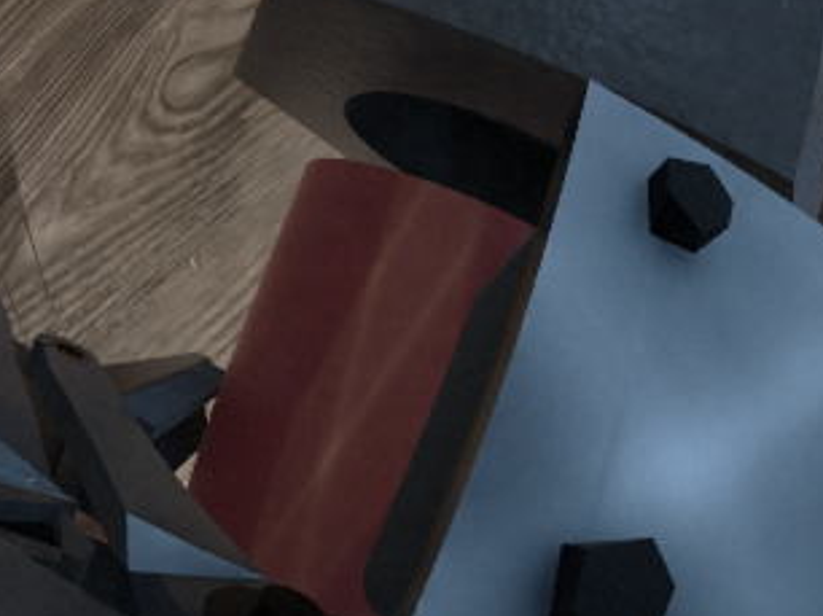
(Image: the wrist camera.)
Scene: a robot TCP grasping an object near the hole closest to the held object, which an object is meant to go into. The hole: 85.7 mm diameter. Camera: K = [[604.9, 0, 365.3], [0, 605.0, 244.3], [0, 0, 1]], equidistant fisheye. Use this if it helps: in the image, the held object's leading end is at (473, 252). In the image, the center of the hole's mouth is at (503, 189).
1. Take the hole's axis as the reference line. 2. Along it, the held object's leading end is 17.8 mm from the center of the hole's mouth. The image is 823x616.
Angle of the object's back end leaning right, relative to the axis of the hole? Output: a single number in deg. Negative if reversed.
+1
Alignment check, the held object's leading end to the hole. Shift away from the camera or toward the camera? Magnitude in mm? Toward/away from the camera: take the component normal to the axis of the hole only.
Can't tell exactly from this view: probably between 2.0 mm toward and 9.0 mm away. I'd look again from closer, or from another side.
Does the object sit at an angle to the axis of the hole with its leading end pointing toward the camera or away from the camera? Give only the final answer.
Away
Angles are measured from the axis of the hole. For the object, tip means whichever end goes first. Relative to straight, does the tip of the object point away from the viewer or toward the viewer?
away
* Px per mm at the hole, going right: 4.2
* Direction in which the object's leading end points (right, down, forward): [0.43, -0.89, 0.13]
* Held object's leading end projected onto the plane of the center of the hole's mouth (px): (505, 182)
